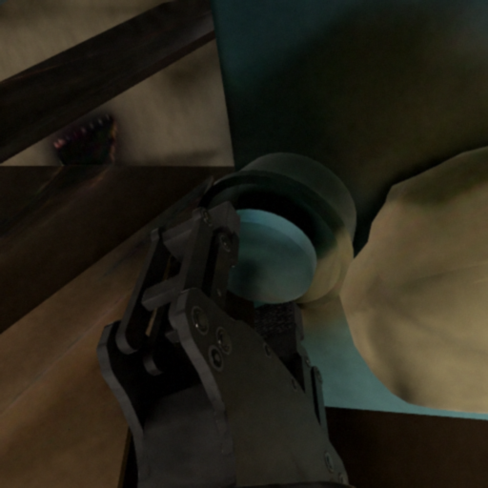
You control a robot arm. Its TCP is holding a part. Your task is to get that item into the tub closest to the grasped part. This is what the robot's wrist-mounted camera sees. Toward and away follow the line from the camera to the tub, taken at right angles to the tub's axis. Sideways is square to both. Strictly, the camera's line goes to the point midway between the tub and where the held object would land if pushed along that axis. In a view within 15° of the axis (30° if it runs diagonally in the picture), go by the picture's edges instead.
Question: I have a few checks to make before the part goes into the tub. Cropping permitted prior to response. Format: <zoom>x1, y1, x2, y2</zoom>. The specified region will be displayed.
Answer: <zoom>100, 80, 400, 380</zoom>
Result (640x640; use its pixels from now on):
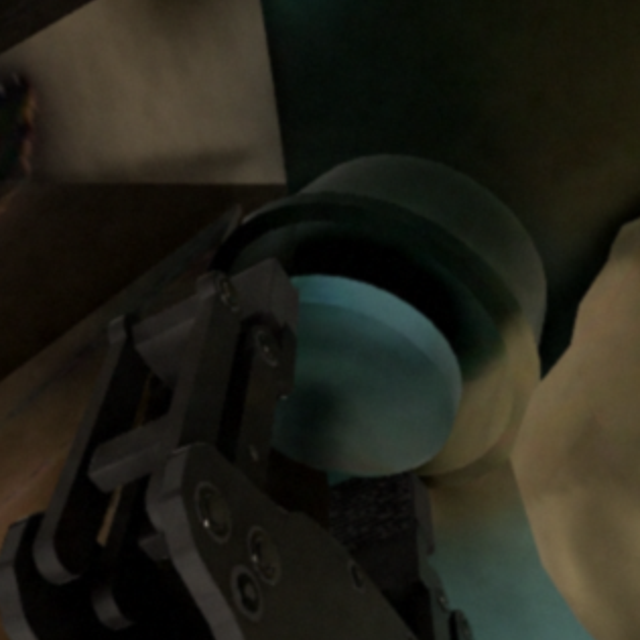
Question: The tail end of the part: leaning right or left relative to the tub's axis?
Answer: right
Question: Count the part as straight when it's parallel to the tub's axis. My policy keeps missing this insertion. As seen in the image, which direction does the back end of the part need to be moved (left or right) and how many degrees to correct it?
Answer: Left, 8 degrees
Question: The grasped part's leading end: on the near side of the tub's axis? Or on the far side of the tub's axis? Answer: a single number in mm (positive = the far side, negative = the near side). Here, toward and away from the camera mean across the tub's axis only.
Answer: -11.1
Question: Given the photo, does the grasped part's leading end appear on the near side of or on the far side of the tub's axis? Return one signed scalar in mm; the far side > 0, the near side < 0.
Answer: -11.1
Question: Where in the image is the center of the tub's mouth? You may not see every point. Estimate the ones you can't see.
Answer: [359, 358]
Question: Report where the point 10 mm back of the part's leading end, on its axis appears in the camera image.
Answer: [331, 399]
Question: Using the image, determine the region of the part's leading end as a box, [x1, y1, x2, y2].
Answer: [238, 270, 460, 439]
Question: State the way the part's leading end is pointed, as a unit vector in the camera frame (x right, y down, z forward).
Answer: [0.30, -0.68, 0.67]
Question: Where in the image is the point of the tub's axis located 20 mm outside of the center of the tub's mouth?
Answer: [317, 422]
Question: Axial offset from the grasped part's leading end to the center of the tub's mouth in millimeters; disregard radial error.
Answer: 13.0 mm
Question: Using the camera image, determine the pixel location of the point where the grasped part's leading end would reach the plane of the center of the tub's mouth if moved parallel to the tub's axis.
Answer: [374, 320]
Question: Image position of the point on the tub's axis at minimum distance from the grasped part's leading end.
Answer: [332, 398]
